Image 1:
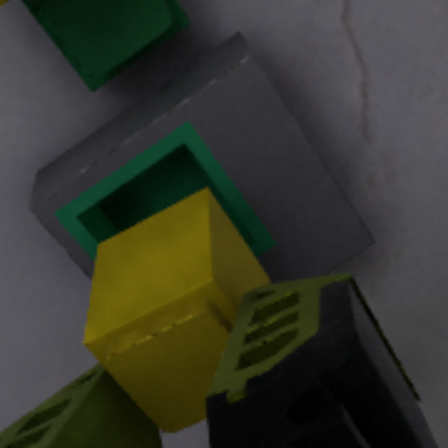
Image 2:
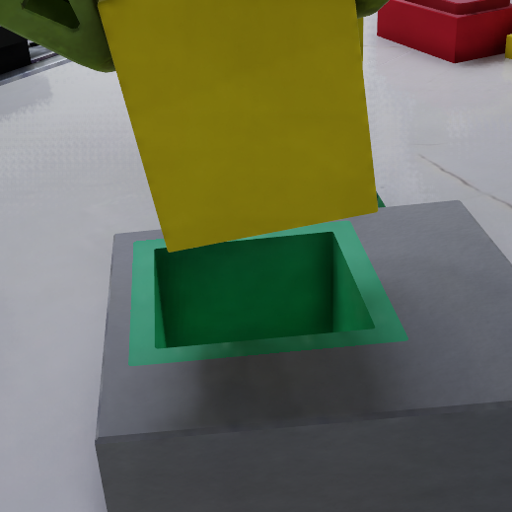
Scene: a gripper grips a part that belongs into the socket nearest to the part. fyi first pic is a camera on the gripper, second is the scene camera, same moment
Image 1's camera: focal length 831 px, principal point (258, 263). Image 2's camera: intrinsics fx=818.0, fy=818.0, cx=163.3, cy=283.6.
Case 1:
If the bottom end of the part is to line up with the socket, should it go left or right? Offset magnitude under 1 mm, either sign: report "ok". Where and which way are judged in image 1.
left
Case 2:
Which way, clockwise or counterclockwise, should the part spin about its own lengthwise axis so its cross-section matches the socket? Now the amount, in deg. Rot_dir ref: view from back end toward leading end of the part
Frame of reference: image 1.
counterclockwise, 3°
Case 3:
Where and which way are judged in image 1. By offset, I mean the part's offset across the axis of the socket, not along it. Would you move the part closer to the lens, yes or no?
Yes
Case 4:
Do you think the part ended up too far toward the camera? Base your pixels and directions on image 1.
No
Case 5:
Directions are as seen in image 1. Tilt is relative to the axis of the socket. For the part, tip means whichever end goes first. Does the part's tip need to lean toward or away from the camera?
It needs to lean away from the camera.
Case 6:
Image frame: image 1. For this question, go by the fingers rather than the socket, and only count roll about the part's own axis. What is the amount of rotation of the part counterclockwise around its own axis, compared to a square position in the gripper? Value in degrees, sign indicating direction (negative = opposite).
1
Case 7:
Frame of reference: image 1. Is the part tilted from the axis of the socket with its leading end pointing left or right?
right
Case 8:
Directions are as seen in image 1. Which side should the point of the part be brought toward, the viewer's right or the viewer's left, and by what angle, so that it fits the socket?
The viewer's left, 5°
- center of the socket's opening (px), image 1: (168, 229)
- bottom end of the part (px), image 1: (185, 261)
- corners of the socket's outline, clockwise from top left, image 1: (75, 216), (184, 142), (256, 241), (153, 309)
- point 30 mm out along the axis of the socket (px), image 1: (175, 278)
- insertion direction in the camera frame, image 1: [-0.15, -0.43, 0.89]
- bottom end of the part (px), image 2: (263, 183)
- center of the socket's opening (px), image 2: (252, 284)
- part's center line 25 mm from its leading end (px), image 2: (234, 37)
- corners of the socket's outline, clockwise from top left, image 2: (154, 248), (333, 231), (376, 328), (154, 349)
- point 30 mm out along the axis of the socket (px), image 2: (243, 124)
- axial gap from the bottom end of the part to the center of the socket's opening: 20.3 mm
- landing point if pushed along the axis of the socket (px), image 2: (268, 288)
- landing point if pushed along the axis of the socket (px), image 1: (180, 230)
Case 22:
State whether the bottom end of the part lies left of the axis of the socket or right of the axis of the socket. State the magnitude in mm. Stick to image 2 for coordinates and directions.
right, 2.6 mm
